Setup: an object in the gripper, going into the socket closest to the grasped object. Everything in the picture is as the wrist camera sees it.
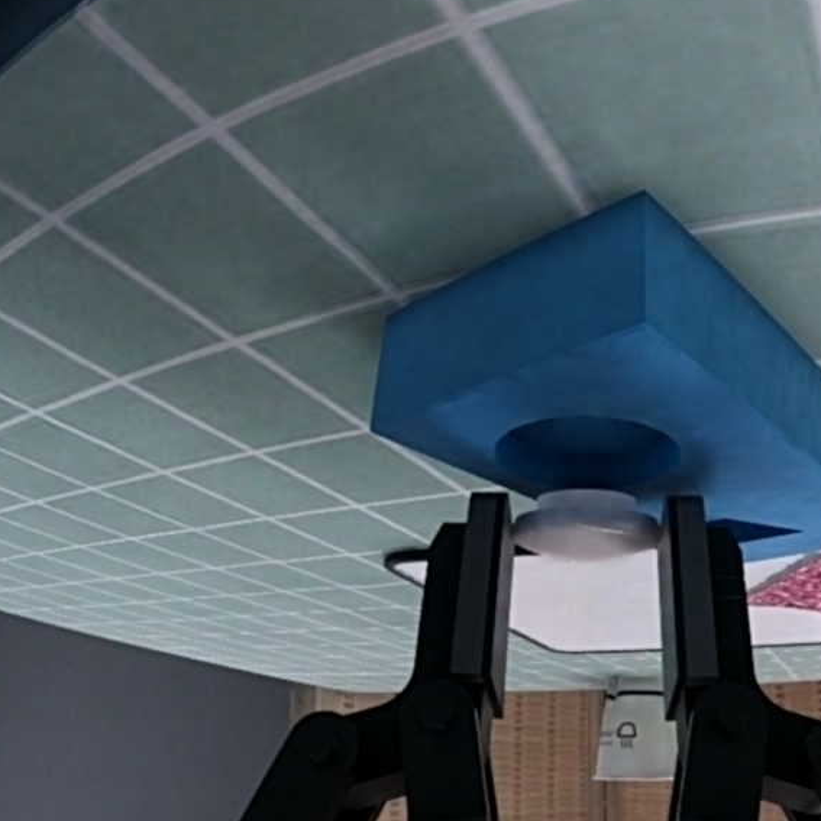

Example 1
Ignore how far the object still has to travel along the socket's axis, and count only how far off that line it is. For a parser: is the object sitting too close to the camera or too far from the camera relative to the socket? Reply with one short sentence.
It is too far from the camera.

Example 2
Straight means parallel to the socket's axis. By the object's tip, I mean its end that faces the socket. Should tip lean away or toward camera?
away

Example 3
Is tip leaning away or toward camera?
toward

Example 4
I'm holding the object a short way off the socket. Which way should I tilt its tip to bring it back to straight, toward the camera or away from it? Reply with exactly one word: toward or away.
away
